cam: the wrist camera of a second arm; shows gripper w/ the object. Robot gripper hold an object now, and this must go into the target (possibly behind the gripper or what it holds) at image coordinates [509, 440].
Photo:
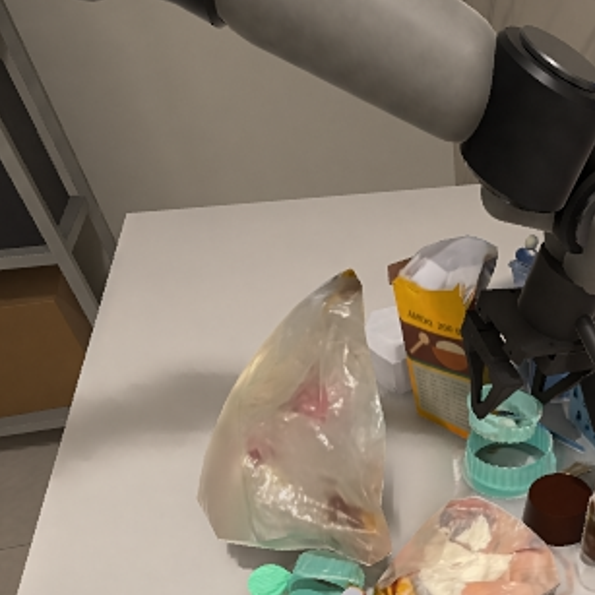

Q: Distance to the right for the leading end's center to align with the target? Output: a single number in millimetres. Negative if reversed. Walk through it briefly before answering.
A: Leading end at (501, 425), target at (509, 440)
Gap along the axis ≈ 9.3 mm
Pushed straight in, it lands at (501, 433)
Its miss has a component of 7.6 px to the left
Scale that way ≈ 1.07 px/mm
Offset = 7.6 / 1.07 = 7.1 mm
Final answer: +7.1
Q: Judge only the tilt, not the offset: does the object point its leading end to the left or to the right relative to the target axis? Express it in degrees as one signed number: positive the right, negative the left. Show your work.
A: Leading end at (501, 425)
20 mm back along its center line: (504, 406)
If it were straight, that would be at (501, 407)
The difference has a component of 3.0 px to the right
At about 1.1 px/mm, that's 3.0 / 1.1 = 2.7 mm
Its top leans asin(2.7 / 20) = 8° that way, so its leading end points to the left
Final answer: -8
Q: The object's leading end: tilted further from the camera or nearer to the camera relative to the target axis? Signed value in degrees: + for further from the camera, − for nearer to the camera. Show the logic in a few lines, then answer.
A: If it were straight, the object would be seen about 54° from end-on
It's seen about 62° from end-on
Its top leans 62 - 54 = 8° further from the camera, so its leading end points nearer to the camera
Final answer: -8
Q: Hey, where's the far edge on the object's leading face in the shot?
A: (501, 409)
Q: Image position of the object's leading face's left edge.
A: (468, 421)
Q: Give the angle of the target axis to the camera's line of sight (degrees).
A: 53
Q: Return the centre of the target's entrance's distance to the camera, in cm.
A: 55.9 cm
